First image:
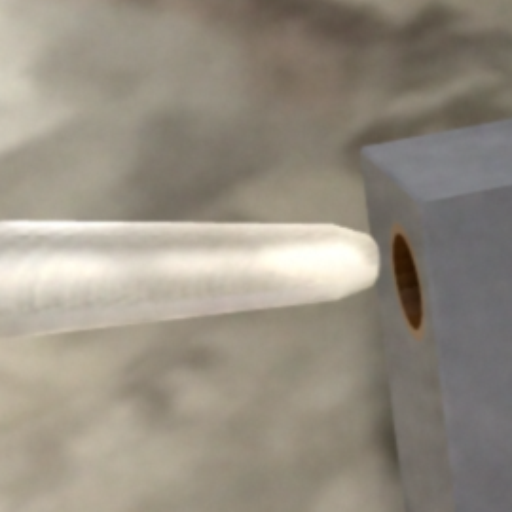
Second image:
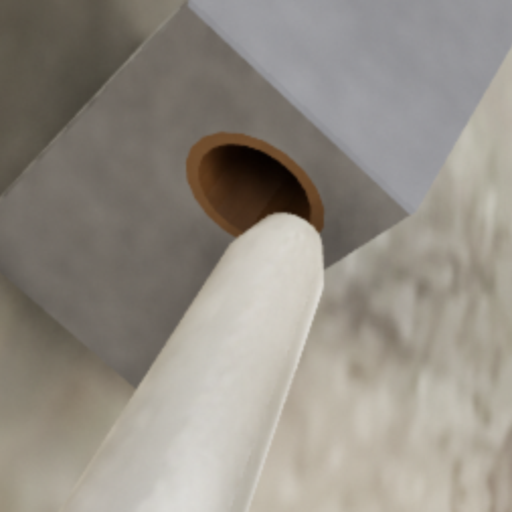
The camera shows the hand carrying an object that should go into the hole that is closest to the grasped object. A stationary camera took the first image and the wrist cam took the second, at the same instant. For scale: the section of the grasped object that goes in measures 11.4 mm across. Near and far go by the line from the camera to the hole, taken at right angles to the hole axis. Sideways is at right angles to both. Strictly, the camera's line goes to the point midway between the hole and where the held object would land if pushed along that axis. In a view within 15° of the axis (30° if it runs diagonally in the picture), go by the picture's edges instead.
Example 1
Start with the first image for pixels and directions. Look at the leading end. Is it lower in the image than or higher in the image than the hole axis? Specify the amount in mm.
Higher, 3.4 mm
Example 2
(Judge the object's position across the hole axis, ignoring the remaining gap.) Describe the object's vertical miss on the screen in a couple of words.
Too far up
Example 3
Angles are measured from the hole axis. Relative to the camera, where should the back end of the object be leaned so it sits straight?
Away from the camera
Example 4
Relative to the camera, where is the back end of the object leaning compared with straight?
Toward the camera
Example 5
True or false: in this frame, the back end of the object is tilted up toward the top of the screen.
True
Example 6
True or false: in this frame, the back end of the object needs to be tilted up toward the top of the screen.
False
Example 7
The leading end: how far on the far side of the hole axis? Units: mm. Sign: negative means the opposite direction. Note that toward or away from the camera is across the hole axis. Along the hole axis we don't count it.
-5.6
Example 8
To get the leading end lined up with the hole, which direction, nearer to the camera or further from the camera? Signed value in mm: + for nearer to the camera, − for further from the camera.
-5.6
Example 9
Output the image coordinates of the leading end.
(373, 260)
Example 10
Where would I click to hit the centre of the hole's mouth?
(407, 281)
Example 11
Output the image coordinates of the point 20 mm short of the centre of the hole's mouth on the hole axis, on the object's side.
(250, 313)
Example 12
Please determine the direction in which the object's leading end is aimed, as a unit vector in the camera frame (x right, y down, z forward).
[0.95, -0.04, 0.31]
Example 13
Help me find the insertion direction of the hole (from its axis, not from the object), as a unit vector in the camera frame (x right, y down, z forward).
[0.96, -0.19, 0.21]
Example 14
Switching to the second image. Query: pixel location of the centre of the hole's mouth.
(253, 193)
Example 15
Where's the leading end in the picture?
(291, 236)
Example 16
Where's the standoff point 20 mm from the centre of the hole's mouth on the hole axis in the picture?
(149, 339)
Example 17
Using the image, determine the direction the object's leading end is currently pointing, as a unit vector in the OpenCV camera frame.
[0.27, -0.56, 0.78]
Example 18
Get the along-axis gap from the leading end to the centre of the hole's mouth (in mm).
4.8 mm
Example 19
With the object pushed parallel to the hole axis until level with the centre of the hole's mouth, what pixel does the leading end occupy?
(313, 202)
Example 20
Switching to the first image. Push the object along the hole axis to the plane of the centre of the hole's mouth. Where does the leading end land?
(412, 252)
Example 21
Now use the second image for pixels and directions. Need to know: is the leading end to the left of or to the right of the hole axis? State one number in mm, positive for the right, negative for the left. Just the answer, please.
5.2
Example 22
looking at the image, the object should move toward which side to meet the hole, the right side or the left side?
the left side
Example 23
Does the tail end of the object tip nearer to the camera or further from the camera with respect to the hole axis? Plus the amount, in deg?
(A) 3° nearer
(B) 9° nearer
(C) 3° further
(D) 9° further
B
